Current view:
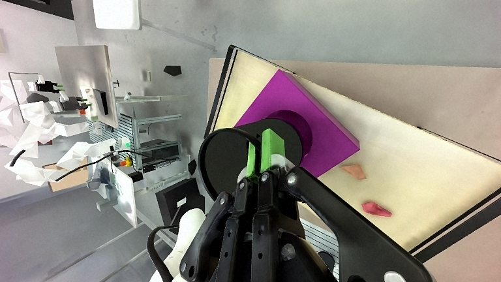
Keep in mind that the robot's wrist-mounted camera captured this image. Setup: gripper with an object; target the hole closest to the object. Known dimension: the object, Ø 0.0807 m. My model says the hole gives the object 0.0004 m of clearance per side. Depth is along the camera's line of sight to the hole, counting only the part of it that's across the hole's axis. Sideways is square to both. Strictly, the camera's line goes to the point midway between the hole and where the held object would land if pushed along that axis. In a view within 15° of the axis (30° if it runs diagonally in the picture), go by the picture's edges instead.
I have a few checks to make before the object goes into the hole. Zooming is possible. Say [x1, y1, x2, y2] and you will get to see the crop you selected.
[200, 90, 340, 230]
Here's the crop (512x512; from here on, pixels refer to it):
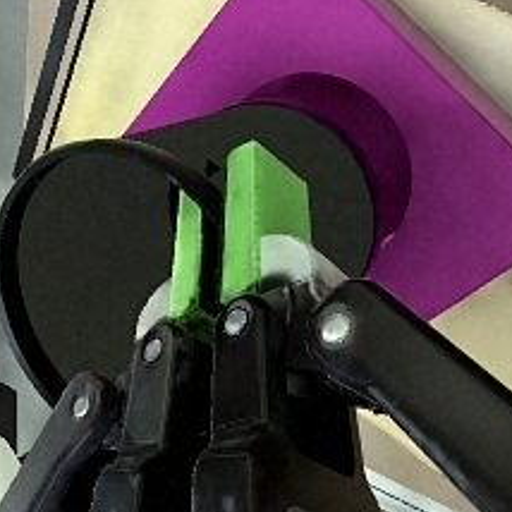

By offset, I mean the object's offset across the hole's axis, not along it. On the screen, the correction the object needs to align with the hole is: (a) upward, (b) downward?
(a) upward

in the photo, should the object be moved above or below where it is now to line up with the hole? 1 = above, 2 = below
1

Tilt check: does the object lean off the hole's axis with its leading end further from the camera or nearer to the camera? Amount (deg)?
0°

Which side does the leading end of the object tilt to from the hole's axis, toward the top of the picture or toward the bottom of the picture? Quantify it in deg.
1° up

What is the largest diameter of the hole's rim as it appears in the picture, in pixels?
204

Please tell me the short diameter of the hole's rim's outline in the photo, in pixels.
189

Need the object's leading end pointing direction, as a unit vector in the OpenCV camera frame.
[0.51, -0.21, 0.83]

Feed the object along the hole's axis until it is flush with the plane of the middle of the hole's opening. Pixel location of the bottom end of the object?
(302, 191)

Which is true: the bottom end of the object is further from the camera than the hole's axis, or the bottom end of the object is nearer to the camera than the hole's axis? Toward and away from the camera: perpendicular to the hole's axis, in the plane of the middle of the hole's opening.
further

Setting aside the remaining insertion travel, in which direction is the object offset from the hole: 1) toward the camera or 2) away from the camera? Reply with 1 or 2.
2

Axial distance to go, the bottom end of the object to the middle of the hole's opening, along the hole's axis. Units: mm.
29.8 mm

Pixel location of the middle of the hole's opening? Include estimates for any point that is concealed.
(306, 175)

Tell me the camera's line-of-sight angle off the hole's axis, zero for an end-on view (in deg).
23

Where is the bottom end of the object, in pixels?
(272, 208)

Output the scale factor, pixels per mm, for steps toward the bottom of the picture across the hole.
2.5

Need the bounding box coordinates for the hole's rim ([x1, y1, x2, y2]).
[217, 72, 412, 271]

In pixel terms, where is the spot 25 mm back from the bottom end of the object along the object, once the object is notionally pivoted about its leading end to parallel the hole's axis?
(242, 226)

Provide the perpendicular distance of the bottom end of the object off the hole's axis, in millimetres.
7.1
